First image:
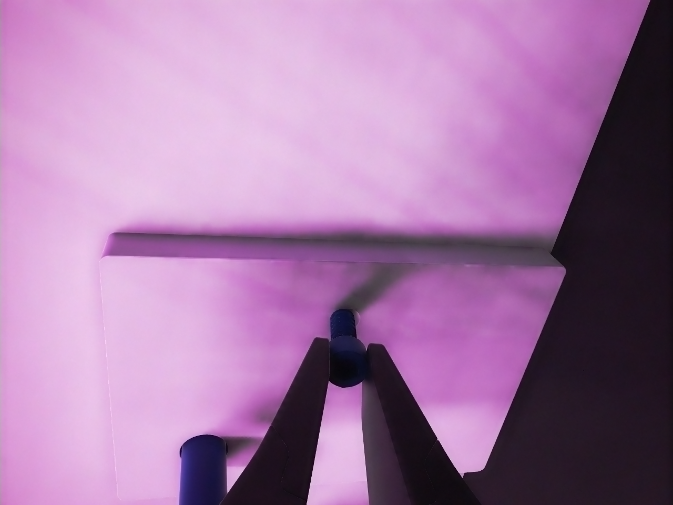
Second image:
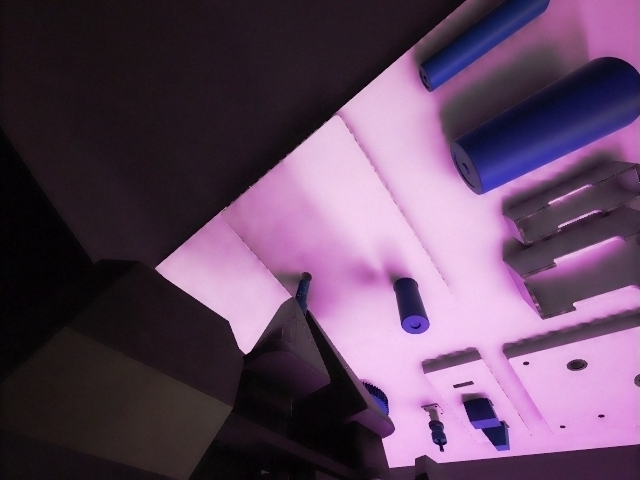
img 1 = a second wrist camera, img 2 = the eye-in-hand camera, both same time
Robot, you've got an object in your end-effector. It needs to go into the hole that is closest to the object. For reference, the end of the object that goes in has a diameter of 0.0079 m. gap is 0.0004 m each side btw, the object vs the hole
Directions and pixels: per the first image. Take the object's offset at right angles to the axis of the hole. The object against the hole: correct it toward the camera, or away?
away
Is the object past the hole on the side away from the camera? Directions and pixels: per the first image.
No
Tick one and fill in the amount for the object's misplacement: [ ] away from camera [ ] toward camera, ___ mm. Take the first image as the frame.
Toward camera, 3.3 mm
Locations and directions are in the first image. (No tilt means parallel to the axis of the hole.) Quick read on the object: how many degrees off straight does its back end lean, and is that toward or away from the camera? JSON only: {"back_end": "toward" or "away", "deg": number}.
{"back_end": "toward", "deg": 11}
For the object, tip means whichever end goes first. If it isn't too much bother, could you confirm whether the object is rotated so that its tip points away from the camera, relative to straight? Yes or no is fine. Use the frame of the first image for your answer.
Yes
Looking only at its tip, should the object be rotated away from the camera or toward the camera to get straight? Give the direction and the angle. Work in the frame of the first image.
Toward the camera, 11°
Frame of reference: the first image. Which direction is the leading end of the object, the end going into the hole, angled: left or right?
right
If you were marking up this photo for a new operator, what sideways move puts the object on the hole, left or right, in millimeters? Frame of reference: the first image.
Right, 1.2 mm
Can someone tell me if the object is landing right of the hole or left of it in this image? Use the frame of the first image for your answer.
It's landing left of it.
